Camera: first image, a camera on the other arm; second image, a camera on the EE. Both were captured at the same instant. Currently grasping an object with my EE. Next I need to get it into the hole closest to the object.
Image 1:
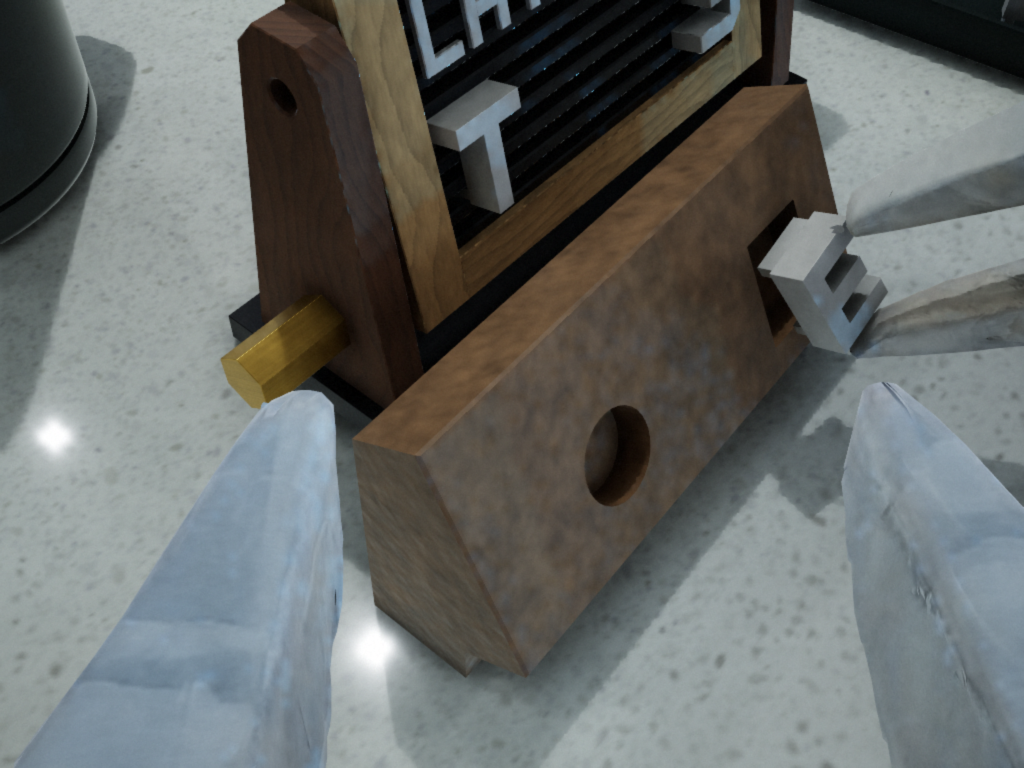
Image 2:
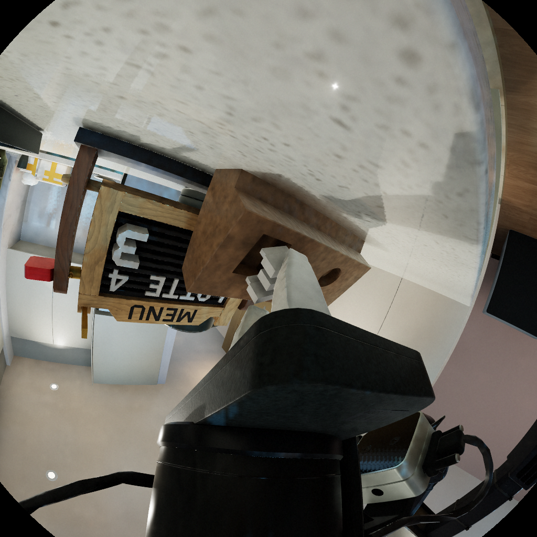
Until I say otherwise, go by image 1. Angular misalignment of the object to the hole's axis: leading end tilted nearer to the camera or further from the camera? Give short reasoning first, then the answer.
Leading end at [795, 276]
10 mm back along its center line: [825, 282]
If it were straight, that would be at [828, 278]
The difference has a component of 2.3 px nearer to the camera
At about 1.95 px/mm, that's 2.3 / 1.95 = 1.2 mm
Its tail end leans asin(1.2 / 10) = 7° that way, so its leading end points further from the camera
=> Further

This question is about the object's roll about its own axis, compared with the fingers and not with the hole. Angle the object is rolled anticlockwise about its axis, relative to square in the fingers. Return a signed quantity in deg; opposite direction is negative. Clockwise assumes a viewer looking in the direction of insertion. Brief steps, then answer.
Across its leading end, its midline runs from [777, 301] to [812, 251]
Square in the fingers, that would run from [775, 297] to [814, 255]
So it's rolled about 9° anticlockwise
=> +9

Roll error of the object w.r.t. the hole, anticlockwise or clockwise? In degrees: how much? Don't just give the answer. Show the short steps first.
Across its leading end, its midline runs from [777, 301] to [812, 251]
Matched to the hole, that would run from [774, 294] to [815, 258]
So it's rolled about 17° anticlockwise
=> Anticlockwise, 17°

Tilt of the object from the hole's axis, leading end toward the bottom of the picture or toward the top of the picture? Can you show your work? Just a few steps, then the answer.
Leading end at [795, 276]
10 mm back along its center line: [825, 282]
If it were straight, that would be at [828, 278]
The difference has a component of 3.8 px toward the bottom of the picture
At about 3.84 px/mm, that's 3.8 / 3.84 = 1.0 mm
Its tail end leans asin(1.0 / 10) = 6° that way, so its leading end points toward the top of the picture
=> Up
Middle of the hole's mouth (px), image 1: [784, 273]
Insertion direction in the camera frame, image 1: [-0.71, -0.13, 0.69]
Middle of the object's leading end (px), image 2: [265, 263]
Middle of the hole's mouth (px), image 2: [262, 258]
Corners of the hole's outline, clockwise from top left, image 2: [263, 233], [292, 244], [261, 278], [231, 272]
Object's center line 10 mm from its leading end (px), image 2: [273, 275]
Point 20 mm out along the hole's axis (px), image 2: [275, 284]
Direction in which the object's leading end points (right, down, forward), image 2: [-0.48, -0.74, 0.46]
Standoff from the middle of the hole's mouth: 3.6 mm
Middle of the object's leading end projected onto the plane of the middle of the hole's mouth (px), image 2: [263, 258]
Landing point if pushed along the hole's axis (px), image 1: [783, 275]
